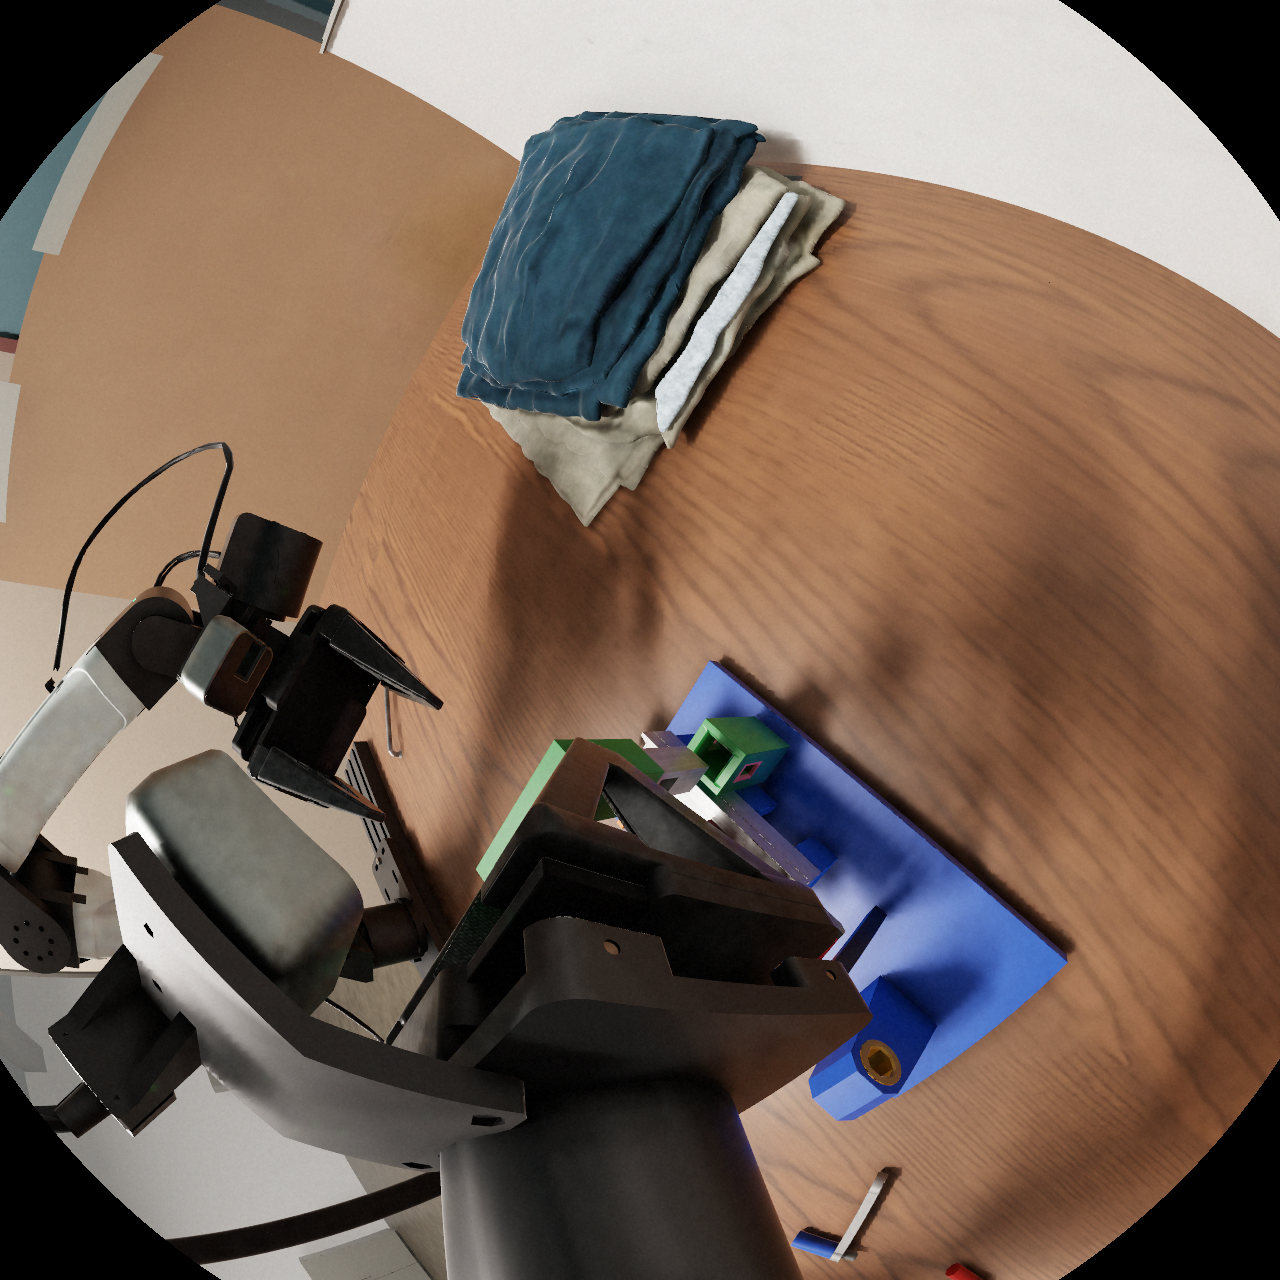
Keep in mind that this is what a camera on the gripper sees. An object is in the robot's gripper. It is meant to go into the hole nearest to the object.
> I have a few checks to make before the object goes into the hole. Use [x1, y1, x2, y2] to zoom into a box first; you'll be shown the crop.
[600, 720, 750, 870]
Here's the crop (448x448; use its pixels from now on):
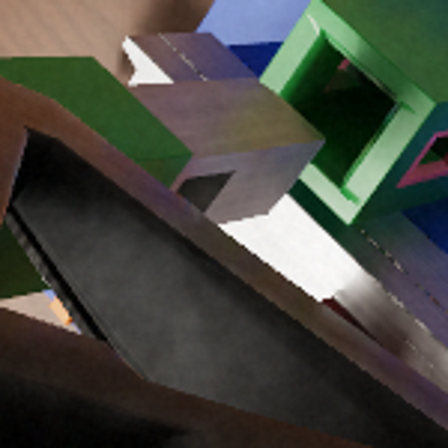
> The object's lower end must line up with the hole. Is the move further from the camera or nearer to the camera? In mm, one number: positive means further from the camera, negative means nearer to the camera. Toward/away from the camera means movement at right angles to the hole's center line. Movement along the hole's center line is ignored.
-2
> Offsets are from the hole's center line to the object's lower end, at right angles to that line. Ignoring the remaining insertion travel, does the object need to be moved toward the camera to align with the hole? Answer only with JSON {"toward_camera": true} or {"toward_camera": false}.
{"toward_camera": true}
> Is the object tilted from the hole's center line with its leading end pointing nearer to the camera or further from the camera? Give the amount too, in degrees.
5° further
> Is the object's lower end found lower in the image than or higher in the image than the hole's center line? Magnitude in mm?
4 mm lower
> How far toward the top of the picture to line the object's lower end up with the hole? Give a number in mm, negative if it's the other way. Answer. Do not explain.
4
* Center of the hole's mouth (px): (331, 110)
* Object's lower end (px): (279, 143)
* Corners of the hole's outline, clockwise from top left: (323, 33), (399, 102), (340, 186), (267, 116)
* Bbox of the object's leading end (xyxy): [229, 86, 331, 200]
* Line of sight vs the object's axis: 28°
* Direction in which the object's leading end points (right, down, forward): [0.55, 0.14, 0.82]
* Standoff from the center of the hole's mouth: 13 mm
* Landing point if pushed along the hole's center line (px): (326, 135)
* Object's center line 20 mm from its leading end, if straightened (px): (197, 157)
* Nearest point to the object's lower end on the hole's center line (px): (285, 117)
